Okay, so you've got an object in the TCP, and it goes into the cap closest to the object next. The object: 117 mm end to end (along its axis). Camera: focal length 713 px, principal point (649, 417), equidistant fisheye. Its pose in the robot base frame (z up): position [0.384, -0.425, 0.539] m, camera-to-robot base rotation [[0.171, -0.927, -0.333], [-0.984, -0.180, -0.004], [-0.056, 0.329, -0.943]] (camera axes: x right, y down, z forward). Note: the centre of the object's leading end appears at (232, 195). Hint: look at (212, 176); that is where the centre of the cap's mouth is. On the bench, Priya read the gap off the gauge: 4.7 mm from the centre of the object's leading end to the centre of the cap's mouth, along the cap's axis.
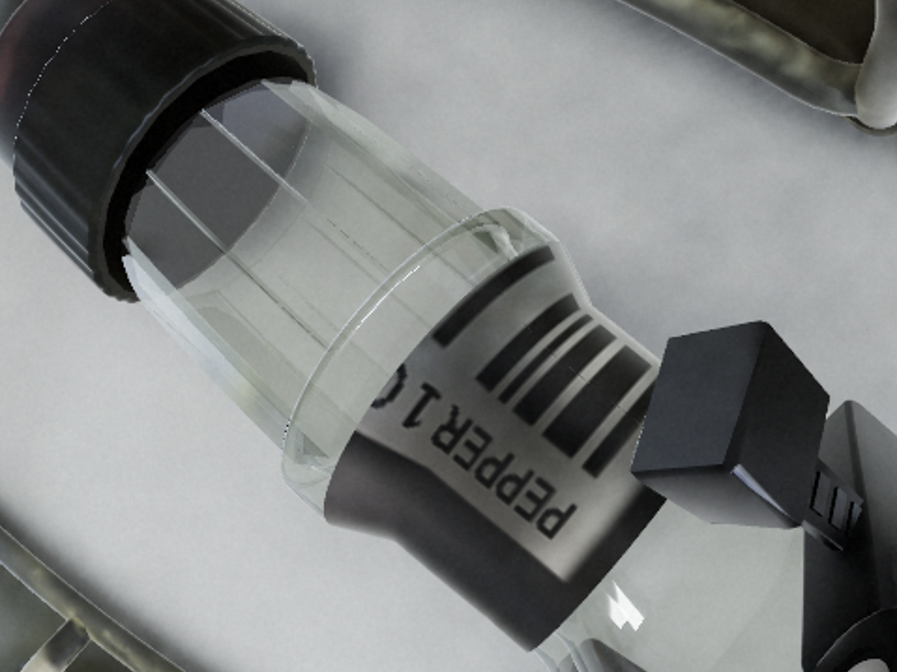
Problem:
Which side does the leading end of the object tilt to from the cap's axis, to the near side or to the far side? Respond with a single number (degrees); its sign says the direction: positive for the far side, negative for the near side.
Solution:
8

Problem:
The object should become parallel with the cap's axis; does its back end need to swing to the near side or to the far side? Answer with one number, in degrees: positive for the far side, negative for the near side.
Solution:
8

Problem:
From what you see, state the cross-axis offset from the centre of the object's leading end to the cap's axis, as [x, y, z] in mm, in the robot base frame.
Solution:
[0.1, 0.0, -0.4]

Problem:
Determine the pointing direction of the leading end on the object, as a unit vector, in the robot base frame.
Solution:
[0.46, 0.88, -0.15]

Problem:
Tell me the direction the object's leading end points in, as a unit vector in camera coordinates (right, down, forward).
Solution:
[-0.78, -0.63, -0.02]

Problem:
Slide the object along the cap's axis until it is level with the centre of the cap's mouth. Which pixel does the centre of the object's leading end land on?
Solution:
(210, 177)
